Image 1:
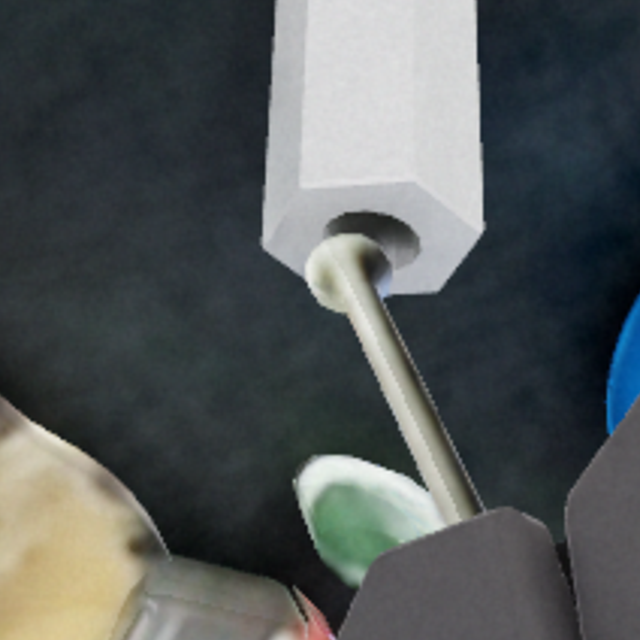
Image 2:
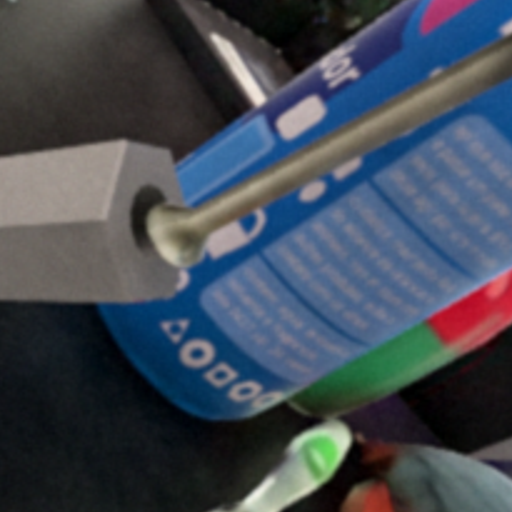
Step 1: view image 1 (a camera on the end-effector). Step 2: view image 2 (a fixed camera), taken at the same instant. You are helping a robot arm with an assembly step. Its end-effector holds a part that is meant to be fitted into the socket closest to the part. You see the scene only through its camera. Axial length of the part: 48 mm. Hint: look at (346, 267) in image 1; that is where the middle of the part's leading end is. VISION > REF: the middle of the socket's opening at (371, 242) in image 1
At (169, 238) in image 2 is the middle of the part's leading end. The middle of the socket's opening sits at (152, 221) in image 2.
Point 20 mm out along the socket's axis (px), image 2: (363, 209)

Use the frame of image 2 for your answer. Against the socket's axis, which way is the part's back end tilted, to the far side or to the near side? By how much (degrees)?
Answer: 2° to the near side

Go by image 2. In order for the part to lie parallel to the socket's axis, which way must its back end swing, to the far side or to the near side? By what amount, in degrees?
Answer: 2° to the far side

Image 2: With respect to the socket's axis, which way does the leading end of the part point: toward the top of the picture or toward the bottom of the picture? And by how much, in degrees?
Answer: 24° down

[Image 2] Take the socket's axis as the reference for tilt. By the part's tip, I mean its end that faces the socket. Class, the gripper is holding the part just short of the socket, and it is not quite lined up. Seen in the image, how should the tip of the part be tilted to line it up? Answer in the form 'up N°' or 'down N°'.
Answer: up 24°
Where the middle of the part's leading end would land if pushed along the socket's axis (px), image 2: (148, 239)
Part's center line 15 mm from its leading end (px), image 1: (397, 385)

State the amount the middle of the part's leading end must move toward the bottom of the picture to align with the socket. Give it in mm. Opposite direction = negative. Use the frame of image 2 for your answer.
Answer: -1.8
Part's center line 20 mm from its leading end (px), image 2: (362, 137)
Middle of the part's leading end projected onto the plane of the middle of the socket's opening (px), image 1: (347, 244)
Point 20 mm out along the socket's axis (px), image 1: (368, 455)
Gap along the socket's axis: 2.4 mm

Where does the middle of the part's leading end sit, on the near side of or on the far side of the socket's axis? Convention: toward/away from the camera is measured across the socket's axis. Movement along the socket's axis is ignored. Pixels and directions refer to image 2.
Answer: Near side

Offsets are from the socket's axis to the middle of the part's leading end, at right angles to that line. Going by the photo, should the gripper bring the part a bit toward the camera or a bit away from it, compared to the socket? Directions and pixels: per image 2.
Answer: A bit away from the camera, 1.0 mm.

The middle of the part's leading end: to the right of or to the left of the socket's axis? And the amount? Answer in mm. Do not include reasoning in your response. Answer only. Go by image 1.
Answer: 2.1 mm left
